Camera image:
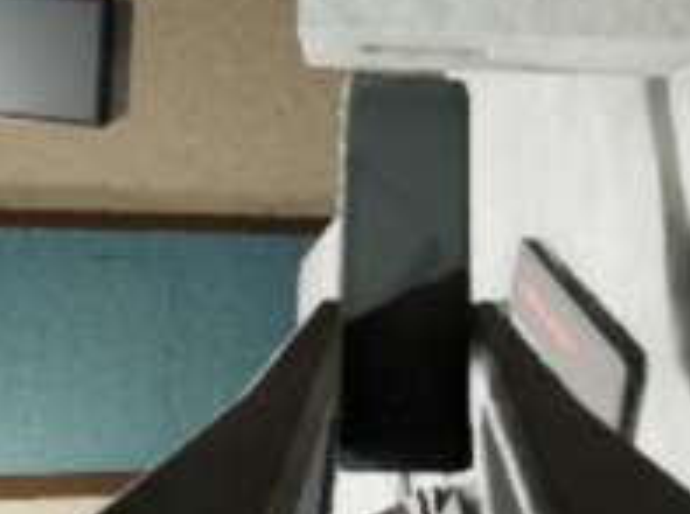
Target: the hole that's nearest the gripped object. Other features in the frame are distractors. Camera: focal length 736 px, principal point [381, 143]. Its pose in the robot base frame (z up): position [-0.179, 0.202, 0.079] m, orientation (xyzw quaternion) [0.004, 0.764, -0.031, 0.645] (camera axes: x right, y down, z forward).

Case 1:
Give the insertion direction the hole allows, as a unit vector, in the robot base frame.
[0.06, -1.00, 0.00]
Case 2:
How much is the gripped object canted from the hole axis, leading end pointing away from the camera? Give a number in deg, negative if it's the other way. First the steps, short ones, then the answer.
If it were straight, the gripped object would be seen about 78° from end-on
It's seen about 68° from end-on
Its back end leans 78 - 68 = 10° nearer to the camera, so its leading end points further from the camera
Final answer: 10
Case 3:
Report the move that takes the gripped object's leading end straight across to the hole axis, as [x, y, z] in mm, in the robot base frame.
[-3.8, -0.2, -2.9]
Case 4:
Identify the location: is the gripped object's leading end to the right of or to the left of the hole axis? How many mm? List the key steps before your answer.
Leading end at [406, 77], hole at [427, 51]
Gap along the axis ≈ 4.2 mm
Pushed straight in, it lands at [407, 54]
Its miss has a component of 20.5 px to the left
Scale that way ≈ 5.63 px/mm
Offset = 20.5 / 5.63 = 3.6 mm
Final answer: left, 3.6 mm
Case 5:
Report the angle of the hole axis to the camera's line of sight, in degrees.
76°
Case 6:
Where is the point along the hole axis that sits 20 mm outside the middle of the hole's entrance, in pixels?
[425, 164]
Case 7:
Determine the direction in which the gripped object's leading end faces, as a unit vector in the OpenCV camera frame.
[0.02, -0.96, 0.29]
